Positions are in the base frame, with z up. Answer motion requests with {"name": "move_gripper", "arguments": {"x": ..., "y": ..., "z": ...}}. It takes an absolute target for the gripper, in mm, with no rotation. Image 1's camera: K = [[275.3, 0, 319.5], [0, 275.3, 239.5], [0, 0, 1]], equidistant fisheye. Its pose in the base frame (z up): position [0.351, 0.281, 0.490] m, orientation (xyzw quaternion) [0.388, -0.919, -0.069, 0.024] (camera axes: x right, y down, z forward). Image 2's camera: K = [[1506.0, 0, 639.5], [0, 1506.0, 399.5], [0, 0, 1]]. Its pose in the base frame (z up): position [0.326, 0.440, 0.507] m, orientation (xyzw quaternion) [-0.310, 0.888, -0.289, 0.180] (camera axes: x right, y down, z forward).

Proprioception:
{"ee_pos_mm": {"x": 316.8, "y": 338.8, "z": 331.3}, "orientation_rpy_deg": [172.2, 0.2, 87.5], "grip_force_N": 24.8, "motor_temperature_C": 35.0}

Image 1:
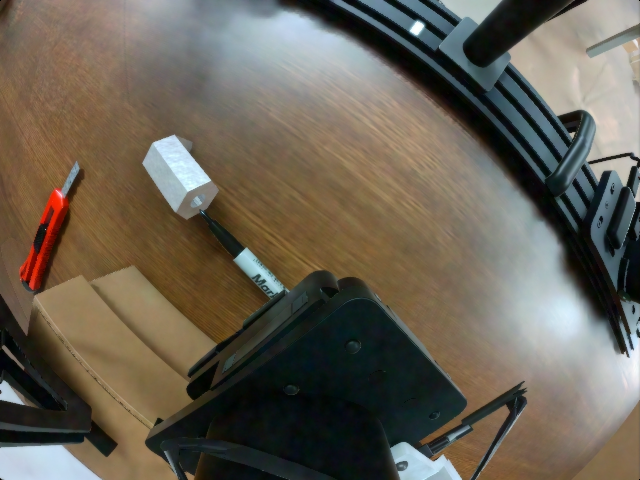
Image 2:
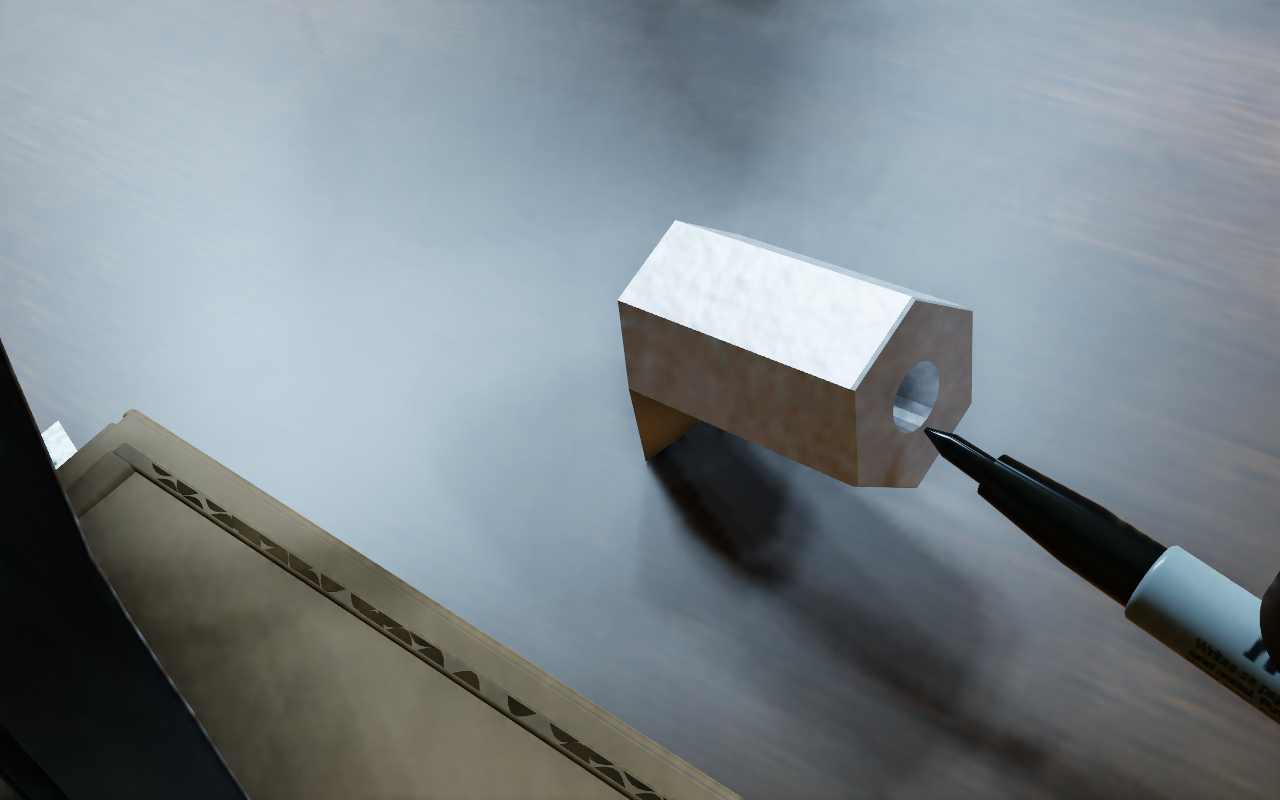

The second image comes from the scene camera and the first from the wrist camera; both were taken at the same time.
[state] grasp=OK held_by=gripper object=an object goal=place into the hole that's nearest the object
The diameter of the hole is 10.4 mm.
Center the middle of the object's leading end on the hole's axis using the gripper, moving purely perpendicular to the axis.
{"name": "move_gripper", "arguments": {"x": 317.2, "y": 335.6, "z": 333.1}}
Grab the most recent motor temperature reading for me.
35.0 C
